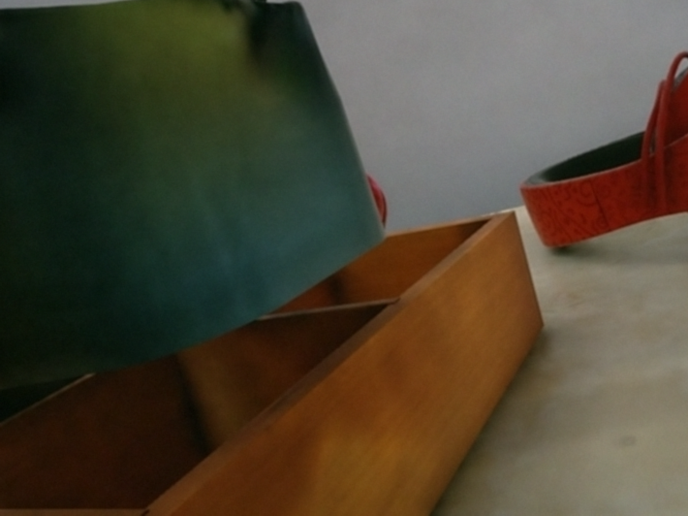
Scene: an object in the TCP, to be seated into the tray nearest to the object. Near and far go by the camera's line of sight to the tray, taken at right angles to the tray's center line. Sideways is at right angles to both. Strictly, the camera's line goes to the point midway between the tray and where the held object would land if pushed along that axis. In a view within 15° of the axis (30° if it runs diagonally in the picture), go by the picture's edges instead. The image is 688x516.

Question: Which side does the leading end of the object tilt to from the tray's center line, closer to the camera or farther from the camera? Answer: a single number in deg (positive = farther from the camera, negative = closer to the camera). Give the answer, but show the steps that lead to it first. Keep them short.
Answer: If it were straight, the object would be seen about 79° from end-on
It's seen about 82° from end-on
Its top leans 82 - 79 = 3° farther from the camera, so its leading end points closer to the camera
Answer: -3
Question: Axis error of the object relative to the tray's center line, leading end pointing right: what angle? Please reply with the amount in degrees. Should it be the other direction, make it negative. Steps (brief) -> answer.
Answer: Leading end at (208,301)
50 mm back along its center line: (141,103)
If it were straight, that would be at (147,100)
The difference has a component of 6.2 px left
At about 4.73 px/mm, that's 6.2 / 4.73 = 1.3 mm
Its top leans asin(1.3 / 50) = 1° that way, so its leading end points right
Answer: +1
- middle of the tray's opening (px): (159,392)
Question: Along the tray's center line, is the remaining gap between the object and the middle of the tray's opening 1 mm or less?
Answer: no
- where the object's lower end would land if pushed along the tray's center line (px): (228,367)
